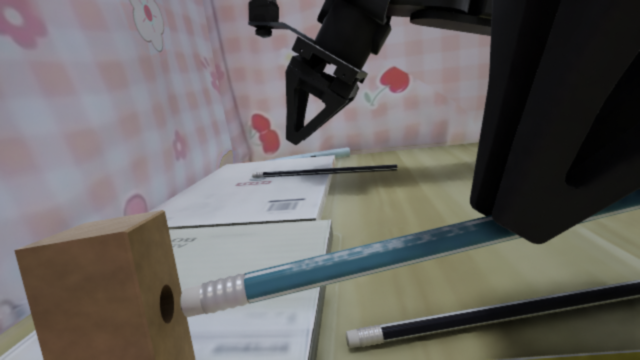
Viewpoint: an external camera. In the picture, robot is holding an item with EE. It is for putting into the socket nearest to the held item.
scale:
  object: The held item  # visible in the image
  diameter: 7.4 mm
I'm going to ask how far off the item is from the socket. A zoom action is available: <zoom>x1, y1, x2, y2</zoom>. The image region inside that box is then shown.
<zoom>120, 180, 300, 360</zoom>
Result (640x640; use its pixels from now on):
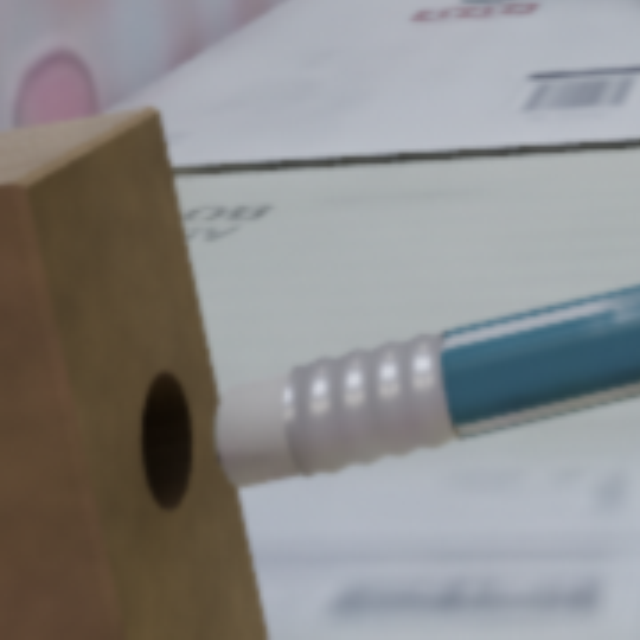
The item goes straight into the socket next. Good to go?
Not yet. Swing the item's tail end 5° away from the camera, pivoting on its leading end. Shift the item 0.7 mm up in the image and 2.0 mm away from the camera. Then push it straight in.
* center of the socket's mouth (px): (168,439)
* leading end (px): (228,438)
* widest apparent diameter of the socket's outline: 140 px
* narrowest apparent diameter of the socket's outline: 50 px
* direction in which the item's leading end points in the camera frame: [-0.97, 0.21, -0.07]
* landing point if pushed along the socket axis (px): (157,453)
